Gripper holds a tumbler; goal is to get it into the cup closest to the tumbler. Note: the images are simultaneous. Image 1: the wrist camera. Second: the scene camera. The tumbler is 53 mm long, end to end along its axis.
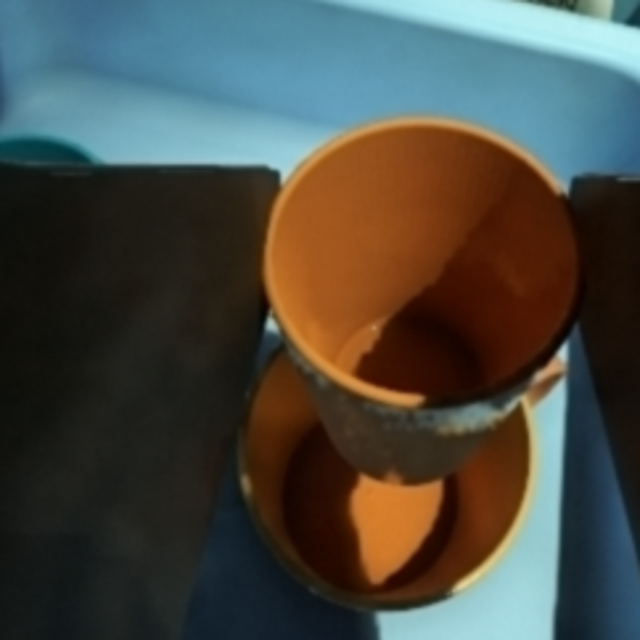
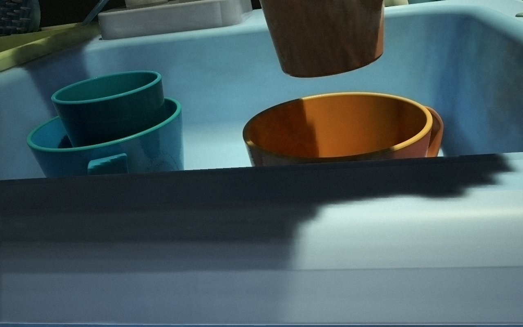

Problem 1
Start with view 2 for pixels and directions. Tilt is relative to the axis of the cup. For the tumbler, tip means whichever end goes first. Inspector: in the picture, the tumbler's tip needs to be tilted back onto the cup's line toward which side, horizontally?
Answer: Left
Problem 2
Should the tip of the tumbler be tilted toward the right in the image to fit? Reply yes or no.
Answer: no
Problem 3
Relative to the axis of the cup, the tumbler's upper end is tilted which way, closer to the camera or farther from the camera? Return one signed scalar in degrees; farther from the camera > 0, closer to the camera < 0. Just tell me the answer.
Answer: -1
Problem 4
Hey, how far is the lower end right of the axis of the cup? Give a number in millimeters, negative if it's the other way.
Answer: 0.6
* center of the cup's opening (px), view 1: (391, 432)
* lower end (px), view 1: (407, 395)
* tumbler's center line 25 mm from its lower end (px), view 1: (414, 335)
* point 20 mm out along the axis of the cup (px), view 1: (404, 394)
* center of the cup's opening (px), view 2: (333, 120)
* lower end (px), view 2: (331, 62)
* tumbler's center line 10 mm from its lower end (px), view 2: (326, 28)
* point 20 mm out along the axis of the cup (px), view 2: (329, 56)
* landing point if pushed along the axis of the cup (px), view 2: (335, 119)
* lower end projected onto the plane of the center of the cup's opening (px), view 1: (395, 430)
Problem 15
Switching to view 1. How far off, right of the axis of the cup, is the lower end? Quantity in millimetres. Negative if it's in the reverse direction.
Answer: 0.5
